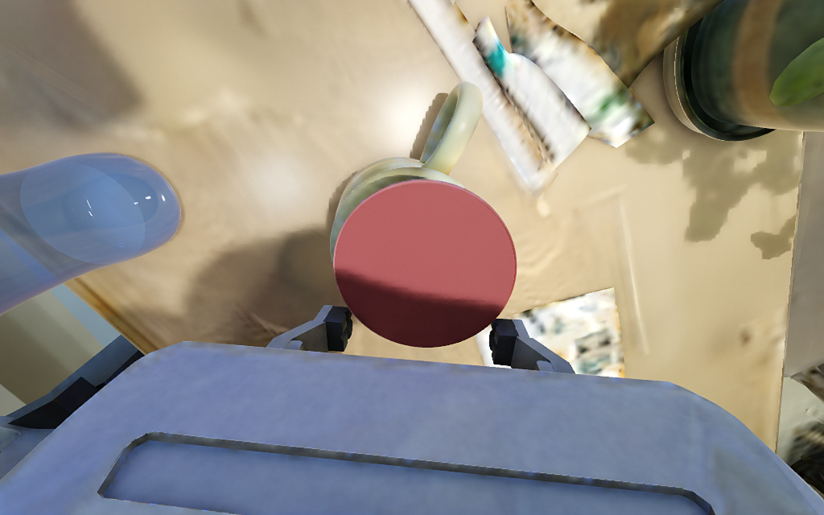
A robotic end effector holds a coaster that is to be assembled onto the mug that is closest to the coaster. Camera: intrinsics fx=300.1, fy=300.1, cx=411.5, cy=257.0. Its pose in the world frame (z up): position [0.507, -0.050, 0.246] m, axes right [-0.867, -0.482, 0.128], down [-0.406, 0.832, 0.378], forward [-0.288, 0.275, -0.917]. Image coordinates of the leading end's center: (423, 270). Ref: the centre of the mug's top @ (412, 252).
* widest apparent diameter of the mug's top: 154 px
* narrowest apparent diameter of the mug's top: 140 px
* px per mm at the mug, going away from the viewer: 1.5
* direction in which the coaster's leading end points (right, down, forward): [0.08, -0.38, 0.92]
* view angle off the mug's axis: 22.7°
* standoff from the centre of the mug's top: 36 mm
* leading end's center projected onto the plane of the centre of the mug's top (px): (413, 246)
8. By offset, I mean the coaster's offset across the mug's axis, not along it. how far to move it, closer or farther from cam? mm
farther, 4 mm
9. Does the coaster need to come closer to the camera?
No.
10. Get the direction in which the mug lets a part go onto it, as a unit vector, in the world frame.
[0.00, 0.00, -1.00]
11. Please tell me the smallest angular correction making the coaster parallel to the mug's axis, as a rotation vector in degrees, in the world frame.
[6, -10, 0]
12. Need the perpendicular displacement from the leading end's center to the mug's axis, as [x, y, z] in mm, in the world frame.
[-1.4, 4.0, 0.0]
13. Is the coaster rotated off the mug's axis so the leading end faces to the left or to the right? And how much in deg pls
11.6° right
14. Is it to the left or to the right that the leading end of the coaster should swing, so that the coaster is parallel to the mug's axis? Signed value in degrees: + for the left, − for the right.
11.6
